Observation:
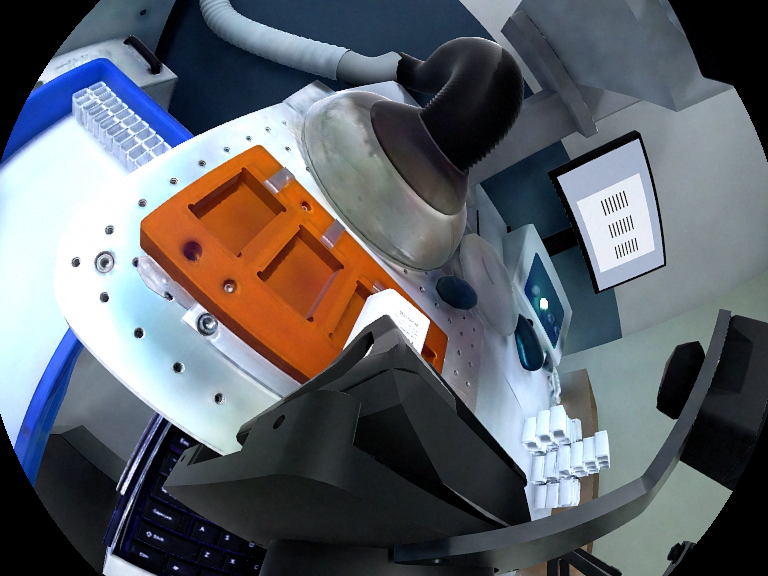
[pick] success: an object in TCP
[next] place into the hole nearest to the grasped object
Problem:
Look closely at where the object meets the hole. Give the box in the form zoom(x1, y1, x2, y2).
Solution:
zoom(200, 180, 490, 470)
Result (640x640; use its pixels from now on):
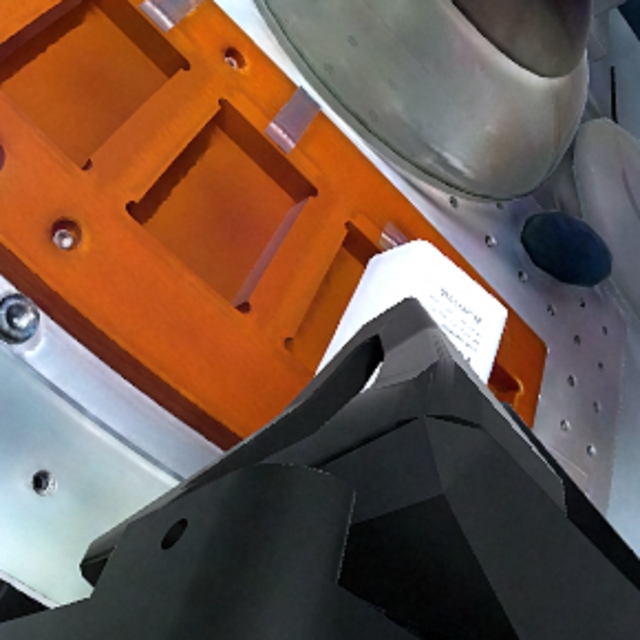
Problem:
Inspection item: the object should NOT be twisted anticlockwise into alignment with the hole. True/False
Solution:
True
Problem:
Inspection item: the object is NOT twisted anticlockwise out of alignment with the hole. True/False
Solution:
False
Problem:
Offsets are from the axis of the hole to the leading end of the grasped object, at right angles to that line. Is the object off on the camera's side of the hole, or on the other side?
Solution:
the camera's side
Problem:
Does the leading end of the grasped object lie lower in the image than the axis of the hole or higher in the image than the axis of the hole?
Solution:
Lower
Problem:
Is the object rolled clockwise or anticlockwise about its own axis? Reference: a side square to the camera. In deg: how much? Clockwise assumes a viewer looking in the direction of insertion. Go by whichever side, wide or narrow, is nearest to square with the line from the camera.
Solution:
Clockwise, 35.2 degrees
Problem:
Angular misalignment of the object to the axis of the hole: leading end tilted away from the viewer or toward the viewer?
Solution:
Away
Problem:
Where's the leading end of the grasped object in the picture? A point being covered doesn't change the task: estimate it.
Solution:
(381, 366)
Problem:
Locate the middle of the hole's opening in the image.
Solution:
(366, 320)
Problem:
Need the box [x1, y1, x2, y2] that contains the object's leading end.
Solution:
[292, 256, 453, 475]
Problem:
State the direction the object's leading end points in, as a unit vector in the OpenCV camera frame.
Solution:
[-0.62, 0.23, 0.75]
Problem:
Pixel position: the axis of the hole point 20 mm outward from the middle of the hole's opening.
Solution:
(417, 301)
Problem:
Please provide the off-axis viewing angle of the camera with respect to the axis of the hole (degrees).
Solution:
44.6 degrees
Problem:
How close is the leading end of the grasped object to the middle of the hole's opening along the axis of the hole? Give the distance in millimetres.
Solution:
11.3 mm
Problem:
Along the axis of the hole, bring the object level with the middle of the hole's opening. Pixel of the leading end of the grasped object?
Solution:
(352, 374)
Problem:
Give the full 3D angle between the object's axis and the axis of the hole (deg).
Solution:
9.8 degrees
